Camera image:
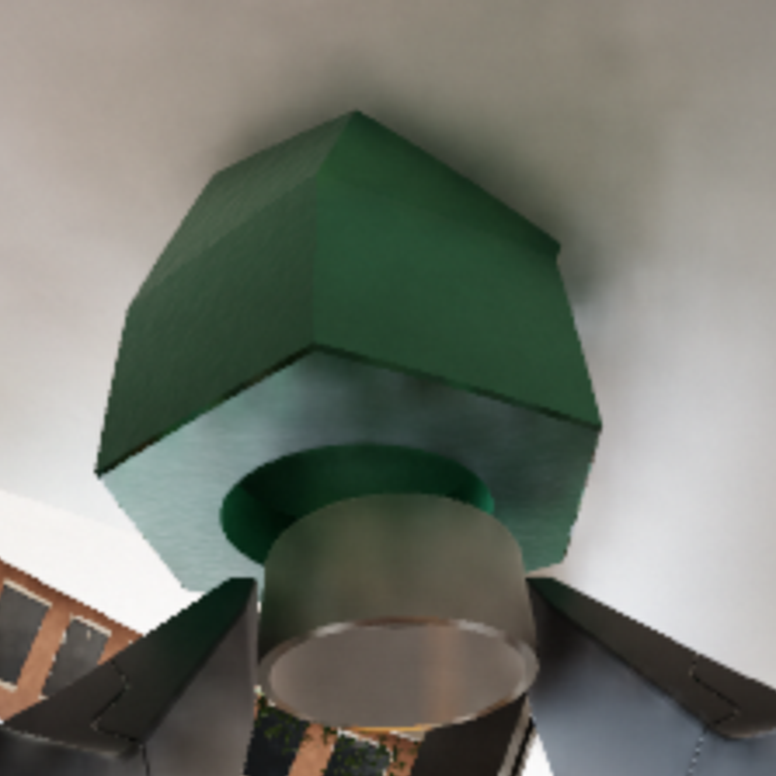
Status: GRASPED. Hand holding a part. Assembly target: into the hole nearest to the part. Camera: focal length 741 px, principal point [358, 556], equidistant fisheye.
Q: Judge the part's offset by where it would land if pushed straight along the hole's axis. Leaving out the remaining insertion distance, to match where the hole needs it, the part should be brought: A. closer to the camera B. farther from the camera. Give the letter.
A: A

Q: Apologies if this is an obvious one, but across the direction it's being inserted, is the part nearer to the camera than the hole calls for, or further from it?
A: further

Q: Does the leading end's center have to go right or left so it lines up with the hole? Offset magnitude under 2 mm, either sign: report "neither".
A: left

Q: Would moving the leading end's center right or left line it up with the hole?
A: left

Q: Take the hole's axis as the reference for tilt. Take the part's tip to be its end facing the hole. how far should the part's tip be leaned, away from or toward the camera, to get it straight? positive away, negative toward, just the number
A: -6°

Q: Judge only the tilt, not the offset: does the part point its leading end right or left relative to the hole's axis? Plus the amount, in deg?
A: right, 1°

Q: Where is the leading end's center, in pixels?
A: [394, 563]

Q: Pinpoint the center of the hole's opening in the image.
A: [357, 524]

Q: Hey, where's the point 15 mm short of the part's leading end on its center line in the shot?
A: [396, 655]

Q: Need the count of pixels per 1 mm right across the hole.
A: 6.8

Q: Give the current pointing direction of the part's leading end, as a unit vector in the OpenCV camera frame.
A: [0.00, -0.84, 0.54]

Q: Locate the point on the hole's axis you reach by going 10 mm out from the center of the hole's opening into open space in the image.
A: [359, 586]

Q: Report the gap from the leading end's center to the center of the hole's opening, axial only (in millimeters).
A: 5 mm

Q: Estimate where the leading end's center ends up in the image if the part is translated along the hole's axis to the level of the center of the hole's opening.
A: [392, 535]
